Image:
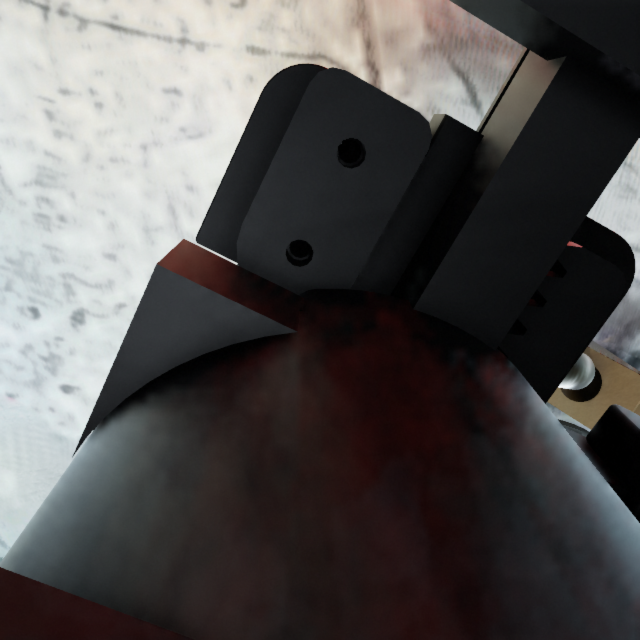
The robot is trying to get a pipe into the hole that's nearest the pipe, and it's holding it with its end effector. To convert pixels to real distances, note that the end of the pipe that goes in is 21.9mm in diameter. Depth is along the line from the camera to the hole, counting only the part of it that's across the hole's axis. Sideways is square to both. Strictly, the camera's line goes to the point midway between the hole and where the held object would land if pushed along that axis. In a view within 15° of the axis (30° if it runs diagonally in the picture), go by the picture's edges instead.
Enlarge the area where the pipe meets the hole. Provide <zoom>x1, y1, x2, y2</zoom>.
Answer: <zoom>510, 330, 630, 450</zoom>
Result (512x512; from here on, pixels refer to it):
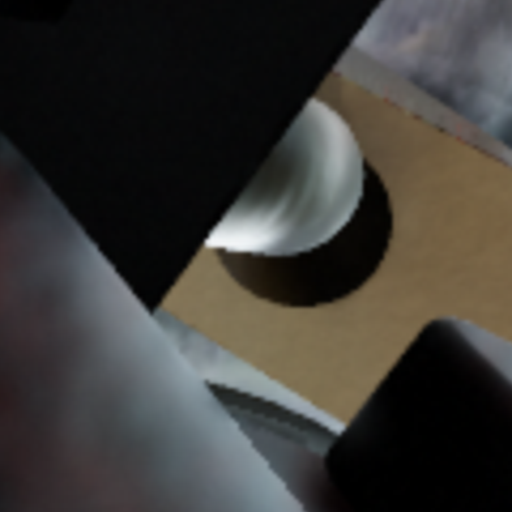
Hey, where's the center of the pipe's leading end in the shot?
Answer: (275, 172)
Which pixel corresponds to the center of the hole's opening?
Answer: (298, 219)
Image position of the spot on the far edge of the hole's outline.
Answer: (218, 180)
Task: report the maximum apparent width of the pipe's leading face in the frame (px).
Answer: 175
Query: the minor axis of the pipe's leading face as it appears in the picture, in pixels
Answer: 163
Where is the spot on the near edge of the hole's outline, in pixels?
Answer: (382, 261)
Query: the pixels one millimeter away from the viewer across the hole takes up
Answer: 7.8
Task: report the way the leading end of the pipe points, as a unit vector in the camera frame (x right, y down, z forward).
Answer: [0.64, 0.14, 0.76]
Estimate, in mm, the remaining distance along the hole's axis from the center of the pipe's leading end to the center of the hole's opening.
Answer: 3.9 mm
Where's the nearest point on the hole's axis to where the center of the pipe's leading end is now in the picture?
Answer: (287, 214)
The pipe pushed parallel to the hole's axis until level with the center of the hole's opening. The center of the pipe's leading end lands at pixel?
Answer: (286, 177)
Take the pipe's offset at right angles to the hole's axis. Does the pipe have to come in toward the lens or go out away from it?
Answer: in
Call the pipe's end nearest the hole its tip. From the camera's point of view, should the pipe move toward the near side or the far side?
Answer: Toward the near side.
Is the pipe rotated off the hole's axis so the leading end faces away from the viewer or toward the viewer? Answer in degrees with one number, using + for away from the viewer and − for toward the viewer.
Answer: 6
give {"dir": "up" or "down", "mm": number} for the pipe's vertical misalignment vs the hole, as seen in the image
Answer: {"dir": "up", "mm": 4.3}
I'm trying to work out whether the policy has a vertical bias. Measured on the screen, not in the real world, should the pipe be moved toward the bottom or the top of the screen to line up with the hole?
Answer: Bottom
